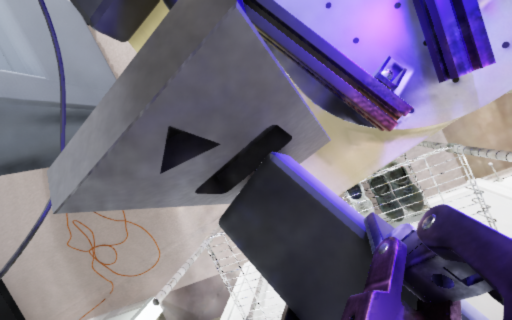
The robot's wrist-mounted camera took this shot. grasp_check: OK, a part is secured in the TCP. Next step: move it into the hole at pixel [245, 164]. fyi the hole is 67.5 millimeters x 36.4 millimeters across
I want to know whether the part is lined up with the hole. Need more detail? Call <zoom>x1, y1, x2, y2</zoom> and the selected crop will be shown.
<zoom>160, 40, 440, 320</zoom>
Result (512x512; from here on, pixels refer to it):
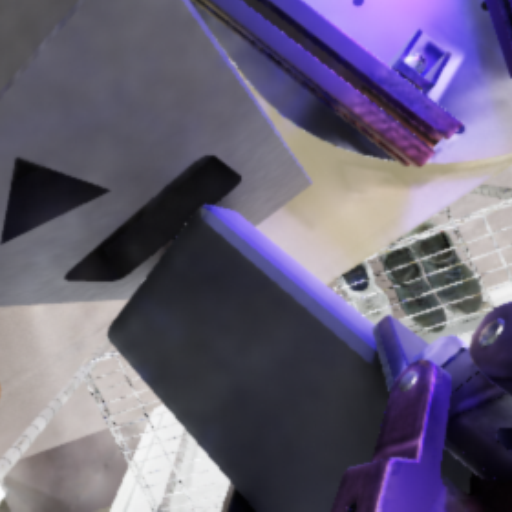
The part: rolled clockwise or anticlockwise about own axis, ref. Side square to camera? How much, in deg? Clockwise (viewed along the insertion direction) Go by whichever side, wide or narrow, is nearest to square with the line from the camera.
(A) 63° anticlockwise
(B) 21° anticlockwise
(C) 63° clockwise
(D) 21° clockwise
B
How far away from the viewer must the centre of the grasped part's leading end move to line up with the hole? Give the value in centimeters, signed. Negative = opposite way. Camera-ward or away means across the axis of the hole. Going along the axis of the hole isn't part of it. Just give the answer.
-1.93
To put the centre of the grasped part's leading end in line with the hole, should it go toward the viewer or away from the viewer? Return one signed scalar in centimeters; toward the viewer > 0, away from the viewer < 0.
1.93
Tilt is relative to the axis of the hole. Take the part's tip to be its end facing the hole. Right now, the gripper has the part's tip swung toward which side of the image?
Left
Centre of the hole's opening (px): (155, 228)
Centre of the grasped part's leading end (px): (166, 266)
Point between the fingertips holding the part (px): (334, 408)
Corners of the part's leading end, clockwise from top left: (198, 200), (227, 207), (143, 317), (101, 331)
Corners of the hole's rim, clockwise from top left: (57, 281), (207, 150), (245, 179), (119, 281)
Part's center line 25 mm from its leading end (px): (213, 311)
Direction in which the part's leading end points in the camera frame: [-0.69, -0.62, 0.37]
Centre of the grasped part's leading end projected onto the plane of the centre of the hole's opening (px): (156, 249)
